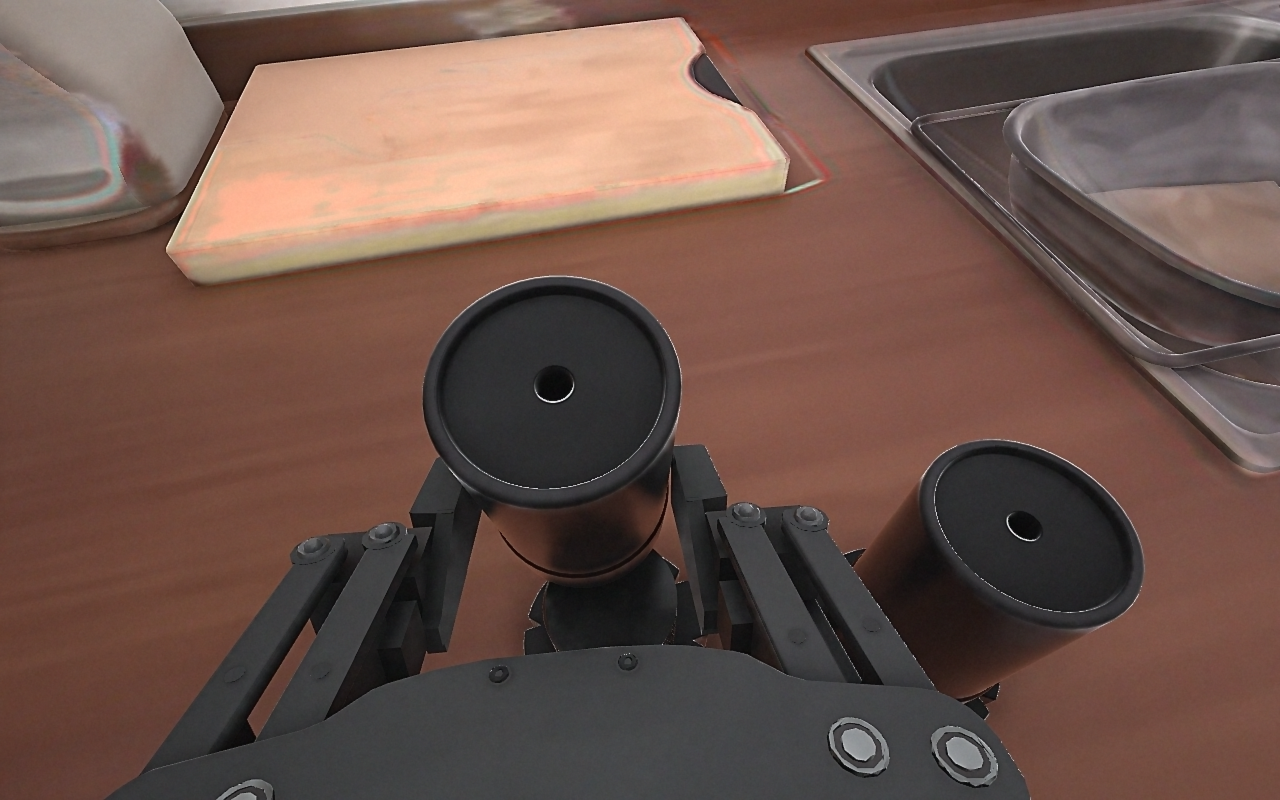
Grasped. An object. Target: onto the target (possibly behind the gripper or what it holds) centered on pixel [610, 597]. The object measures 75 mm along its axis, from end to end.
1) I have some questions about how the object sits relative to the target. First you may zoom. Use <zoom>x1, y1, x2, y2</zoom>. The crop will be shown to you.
<zoom>210, 60, 930, 780</zoom>
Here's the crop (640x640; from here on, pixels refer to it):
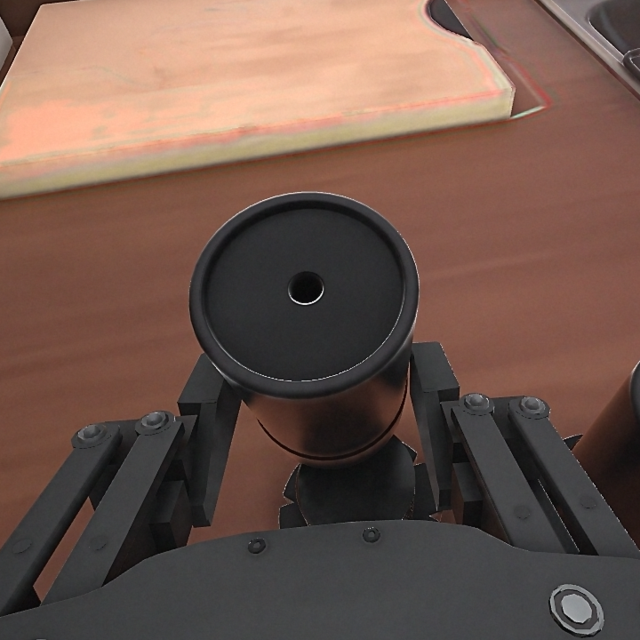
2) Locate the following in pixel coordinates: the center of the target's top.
(356, 478)
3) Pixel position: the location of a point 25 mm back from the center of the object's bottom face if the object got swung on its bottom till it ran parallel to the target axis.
(324, 351)
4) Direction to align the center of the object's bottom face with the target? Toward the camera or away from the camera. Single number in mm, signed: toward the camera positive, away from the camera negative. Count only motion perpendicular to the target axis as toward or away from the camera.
22.8
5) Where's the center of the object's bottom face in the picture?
(333, 396)
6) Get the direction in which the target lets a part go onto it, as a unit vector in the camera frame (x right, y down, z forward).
[0.02, 0.62, 0.78]
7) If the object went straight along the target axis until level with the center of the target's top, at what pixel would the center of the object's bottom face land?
(336, 410)
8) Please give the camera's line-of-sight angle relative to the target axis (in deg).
20
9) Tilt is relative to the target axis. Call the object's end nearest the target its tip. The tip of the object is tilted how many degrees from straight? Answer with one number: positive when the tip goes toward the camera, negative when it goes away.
-13°
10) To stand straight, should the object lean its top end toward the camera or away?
away
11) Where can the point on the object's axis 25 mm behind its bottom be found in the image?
(327, 371)
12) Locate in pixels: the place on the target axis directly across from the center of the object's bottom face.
(353, 466)
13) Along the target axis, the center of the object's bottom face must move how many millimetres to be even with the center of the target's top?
9.7 mm
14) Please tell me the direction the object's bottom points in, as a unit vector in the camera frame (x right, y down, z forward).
[-0.02, 0.43, 0.90]
